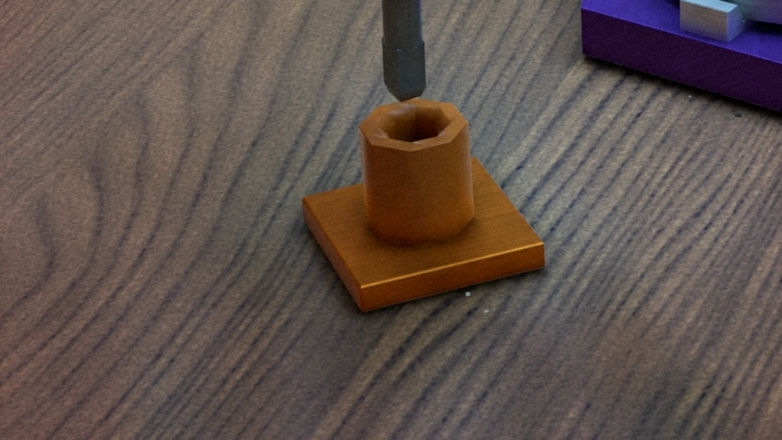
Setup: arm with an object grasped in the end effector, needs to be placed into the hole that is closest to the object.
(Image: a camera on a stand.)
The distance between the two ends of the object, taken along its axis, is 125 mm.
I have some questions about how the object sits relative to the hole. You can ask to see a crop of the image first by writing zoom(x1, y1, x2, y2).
zoom(280, 0, 520, 240)
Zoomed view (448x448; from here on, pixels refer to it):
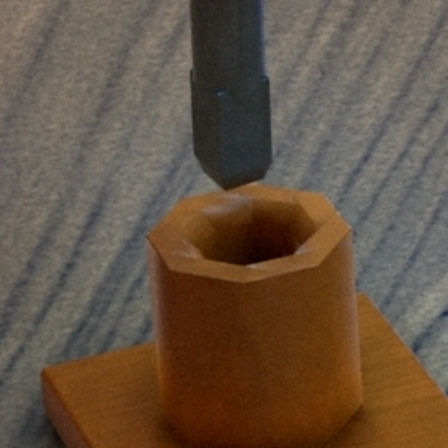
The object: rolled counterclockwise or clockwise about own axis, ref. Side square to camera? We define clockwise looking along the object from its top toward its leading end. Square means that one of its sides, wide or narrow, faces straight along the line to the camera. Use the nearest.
counterclockwise
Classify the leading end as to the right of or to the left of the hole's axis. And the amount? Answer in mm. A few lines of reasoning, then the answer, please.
Leading end at (234, 176), hole at (248, 231)
Gap along the axis ≈ 10.2 mm
Pushed straight in, it lands at (239, 243)
Its miss has a component of 10.0 px left
Scale that way ≈ 7.38 px/mm
Offset = 10.0 / 7.38 = 1.4 mm
Final answer: 1.4 mm left
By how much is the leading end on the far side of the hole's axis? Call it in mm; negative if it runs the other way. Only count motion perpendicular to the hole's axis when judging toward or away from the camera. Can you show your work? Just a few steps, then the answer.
Leading end at (234, 176), hole at (248, 231)
Gap along the axis ≈ 10.2 mm
Pushed straight in, it lands at (239, 243)
Its miss has a component of 11.0 px to the near side
Scale that way ≈ 3.55 px/mm
Offset = 11.0 / 3.55 = 3.1 mm
Final answer: -3.1
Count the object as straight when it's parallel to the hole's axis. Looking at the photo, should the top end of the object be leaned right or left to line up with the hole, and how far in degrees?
Left, 2°
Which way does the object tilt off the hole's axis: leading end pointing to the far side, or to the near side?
far side
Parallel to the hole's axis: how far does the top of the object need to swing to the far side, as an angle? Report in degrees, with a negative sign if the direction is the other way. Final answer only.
+3
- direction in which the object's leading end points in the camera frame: [0.04, 0.83, 0.56]
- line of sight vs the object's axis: 59 degrees
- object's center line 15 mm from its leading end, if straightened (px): (226, 76)
